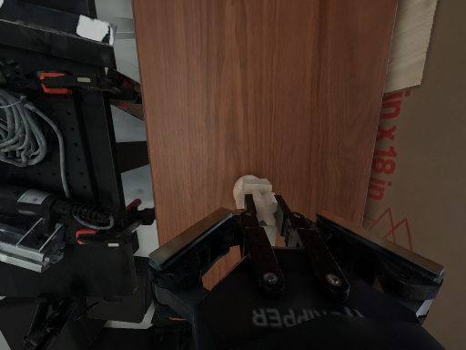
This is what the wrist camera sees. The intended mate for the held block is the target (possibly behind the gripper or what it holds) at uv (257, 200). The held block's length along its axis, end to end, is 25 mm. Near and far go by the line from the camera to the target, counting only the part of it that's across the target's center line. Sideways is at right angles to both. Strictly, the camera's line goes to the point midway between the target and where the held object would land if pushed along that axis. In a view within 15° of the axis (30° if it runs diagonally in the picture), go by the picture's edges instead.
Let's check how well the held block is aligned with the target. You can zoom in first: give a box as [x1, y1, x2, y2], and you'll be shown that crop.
[210, 140, 310, 240]
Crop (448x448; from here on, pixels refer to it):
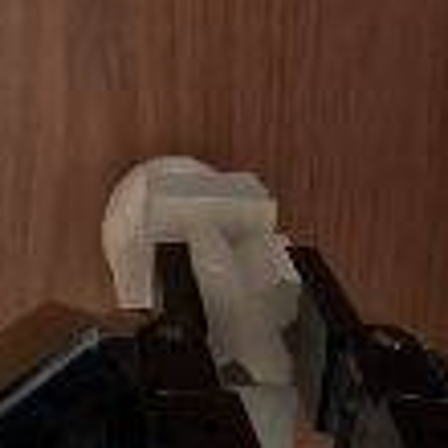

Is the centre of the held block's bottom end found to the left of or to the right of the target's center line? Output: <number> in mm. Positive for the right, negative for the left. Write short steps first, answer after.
Leading end at (225, 275), target at (210, 268)
Gap along the axis ≈ 4.8 mm
Pushed straight on, it lands at (222, 268)
Its miss has a component of 11.9 px to the right
Scale that way ≈ 4.22 px/mm
Offset = 11.9 / 4.22 = 2.8 mm
Answer: 2.8

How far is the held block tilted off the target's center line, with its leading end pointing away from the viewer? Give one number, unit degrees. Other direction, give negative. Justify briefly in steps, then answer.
If it were straight, the held block would be seen about 22° from end-on
It's seen about 26° from end-on
Its rear end leans 26 - 22 = 4° away from the viewer, so its leading end points toward the viewer
Answer: -4

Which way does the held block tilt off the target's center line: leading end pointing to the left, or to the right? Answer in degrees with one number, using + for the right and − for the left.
1
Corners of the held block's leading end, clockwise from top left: (183, 219), (287, 234), (265, 329), (165, 314)
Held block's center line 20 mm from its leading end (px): (239, 317)
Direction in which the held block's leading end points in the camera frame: [0.02, -0.28, 0.96]
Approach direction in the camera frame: [0.02, -0.21, 0.98]
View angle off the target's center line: 21 deg
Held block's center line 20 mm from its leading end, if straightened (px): (239, 310)
